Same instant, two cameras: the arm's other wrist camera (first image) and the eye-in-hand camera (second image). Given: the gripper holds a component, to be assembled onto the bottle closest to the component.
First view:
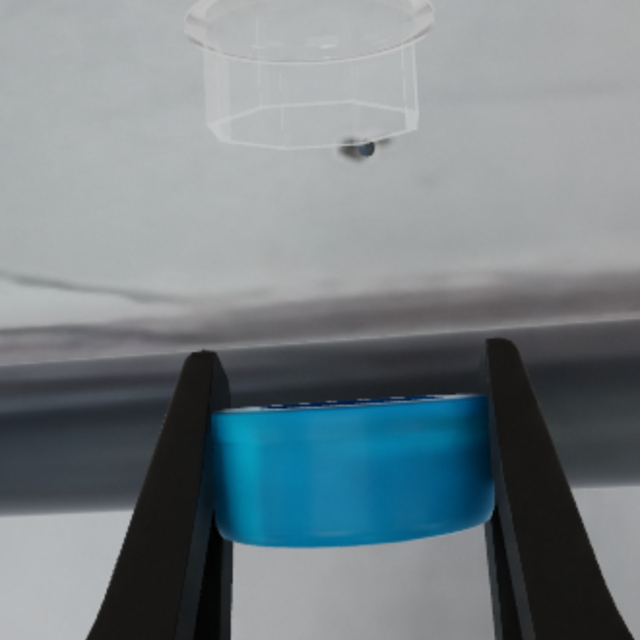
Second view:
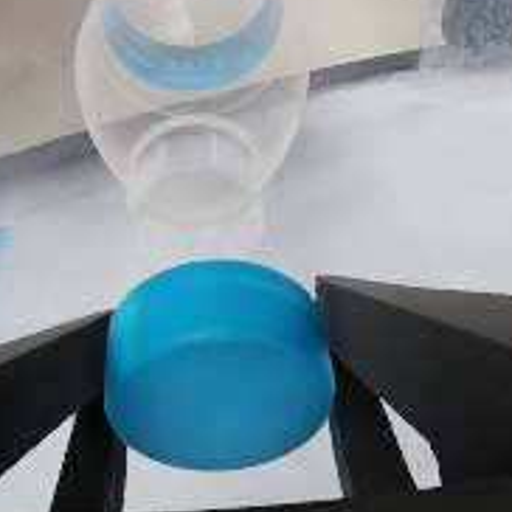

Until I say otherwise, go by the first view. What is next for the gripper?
Shift the component 2.3 mm left and 2.8 mm away from the camera. Then push it straight on.
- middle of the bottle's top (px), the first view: (315, 127)
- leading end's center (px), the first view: (349, 402)
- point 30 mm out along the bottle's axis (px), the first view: (328, 372)
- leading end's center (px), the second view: (216, 339)
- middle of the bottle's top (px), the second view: (197, 219)
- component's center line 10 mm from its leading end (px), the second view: (219, 391)
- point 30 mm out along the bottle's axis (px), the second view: (201, 335)
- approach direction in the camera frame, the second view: [-0.07, -0.71, 0.70]
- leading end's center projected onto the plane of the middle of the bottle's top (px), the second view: (208, 207)
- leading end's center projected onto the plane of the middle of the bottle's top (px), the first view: (334, 120)
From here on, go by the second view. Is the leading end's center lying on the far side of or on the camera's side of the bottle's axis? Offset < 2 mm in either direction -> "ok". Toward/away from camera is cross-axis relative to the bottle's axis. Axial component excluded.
camera's side
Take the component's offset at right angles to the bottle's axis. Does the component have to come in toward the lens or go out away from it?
out
